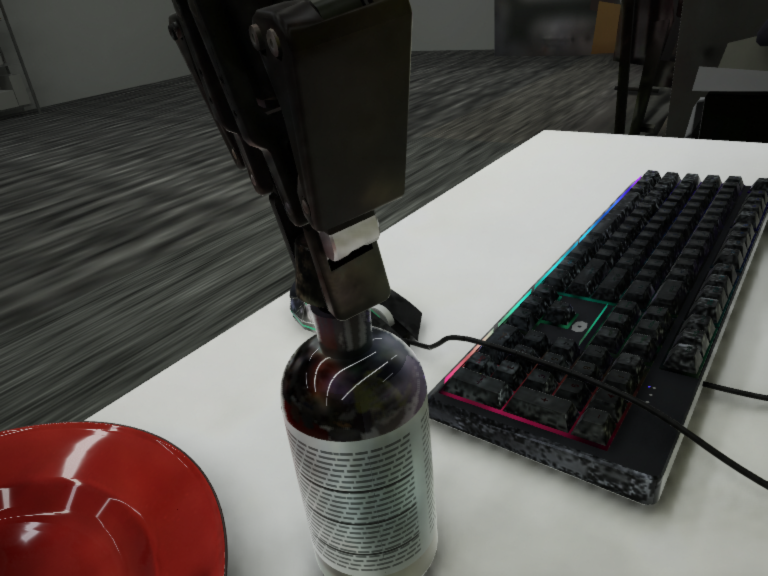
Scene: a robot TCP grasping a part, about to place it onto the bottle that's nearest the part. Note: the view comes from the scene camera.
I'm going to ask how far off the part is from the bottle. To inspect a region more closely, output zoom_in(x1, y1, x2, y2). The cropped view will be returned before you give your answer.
zoom_in(280, 220, 410, 350)
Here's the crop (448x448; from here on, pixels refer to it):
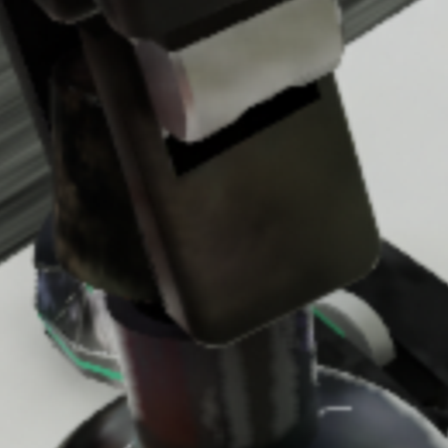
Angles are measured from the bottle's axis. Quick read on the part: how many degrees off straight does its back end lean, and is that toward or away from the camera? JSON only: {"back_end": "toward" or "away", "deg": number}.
{"back_end": "away", "deg": 3}
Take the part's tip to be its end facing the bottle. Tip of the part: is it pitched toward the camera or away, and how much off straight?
Toward, 3°
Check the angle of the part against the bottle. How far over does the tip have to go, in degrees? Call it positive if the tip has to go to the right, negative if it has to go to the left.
+8°
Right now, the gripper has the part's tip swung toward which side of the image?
Left
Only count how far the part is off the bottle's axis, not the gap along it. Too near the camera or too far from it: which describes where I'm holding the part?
Too near the camera.
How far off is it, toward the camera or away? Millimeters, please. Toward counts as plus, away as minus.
+1.5 mm
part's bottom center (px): (181, 250)
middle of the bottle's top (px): (207, 285)
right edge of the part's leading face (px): (308, 248)
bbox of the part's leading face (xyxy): [53, 201, 307, 305]
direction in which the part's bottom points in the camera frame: [-0.04, 0.92, 0.40]
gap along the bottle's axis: 5.5 mm
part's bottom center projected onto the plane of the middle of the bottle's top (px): (188, 295)
